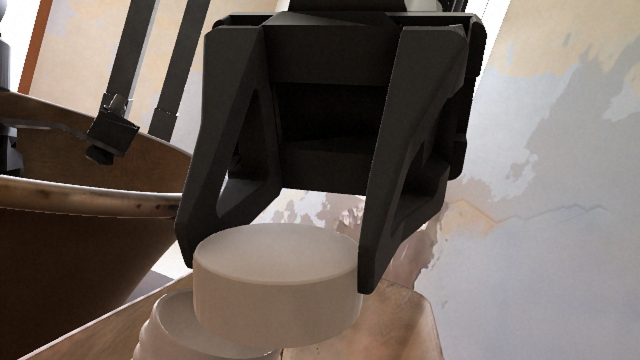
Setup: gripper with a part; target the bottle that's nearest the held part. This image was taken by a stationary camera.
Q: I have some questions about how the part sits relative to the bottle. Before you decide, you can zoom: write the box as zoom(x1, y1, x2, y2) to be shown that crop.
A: zoom(110, 10, 460, 360)
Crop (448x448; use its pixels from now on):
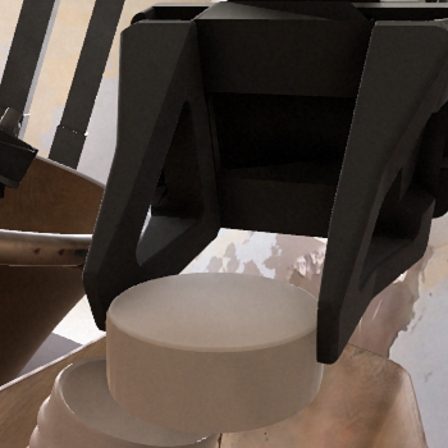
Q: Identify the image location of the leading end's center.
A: [216, 370]
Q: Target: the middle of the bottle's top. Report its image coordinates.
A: [143, 394]
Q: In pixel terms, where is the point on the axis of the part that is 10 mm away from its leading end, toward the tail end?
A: [218, 322]
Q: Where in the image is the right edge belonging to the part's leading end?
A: [321, 374]
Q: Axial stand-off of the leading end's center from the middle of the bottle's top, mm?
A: 11 mm
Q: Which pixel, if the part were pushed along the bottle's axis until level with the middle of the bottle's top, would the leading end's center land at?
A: [199, 421]
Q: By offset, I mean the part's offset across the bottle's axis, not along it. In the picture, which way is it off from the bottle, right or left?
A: right
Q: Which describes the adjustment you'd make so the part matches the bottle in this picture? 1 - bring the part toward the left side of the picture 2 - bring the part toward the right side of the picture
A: 1
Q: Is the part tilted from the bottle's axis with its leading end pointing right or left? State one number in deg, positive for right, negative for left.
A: +16.4
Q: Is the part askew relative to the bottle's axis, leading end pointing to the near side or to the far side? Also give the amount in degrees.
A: 4.7 degrees to the far side
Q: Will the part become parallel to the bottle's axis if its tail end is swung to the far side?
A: Yes
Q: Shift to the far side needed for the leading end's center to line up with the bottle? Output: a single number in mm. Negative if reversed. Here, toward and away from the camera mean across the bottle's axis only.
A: +4
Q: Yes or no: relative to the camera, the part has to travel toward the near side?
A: No
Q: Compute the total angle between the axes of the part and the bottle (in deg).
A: 17.1
